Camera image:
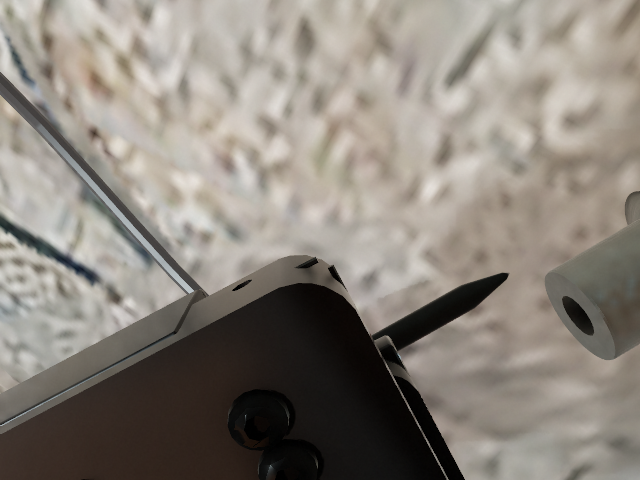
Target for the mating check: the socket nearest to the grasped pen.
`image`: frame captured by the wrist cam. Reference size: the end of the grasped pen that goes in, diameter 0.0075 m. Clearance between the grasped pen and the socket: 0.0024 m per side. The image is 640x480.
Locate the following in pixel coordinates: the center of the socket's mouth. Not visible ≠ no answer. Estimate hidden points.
(577, 315)

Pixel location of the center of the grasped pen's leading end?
(510, 272)

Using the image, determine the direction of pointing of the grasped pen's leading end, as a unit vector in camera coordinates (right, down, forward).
[0.87, -0.48, 0.03]

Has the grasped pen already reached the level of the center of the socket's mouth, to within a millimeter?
No

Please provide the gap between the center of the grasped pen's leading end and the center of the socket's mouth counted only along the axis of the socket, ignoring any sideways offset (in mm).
7.9

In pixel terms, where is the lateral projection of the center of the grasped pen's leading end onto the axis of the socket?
(552, 330)

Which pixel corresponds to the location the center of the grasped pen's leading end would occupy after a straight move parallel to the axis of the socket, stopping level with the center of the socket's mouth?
(534, 258)

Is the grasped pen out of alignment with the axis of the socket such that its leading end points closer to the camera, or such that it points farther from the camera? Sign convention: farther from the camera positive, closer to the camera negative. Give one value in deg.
0

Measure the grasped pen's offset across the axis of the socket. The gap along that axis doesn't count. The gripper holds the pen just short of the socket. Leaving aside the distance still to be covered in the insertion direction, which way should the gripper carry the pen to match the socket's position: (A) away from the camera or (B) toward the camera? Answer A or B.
B

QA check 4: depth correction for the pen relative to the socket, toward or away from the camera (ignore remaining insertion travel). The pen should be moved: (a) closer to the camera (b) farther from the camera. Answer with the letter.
a
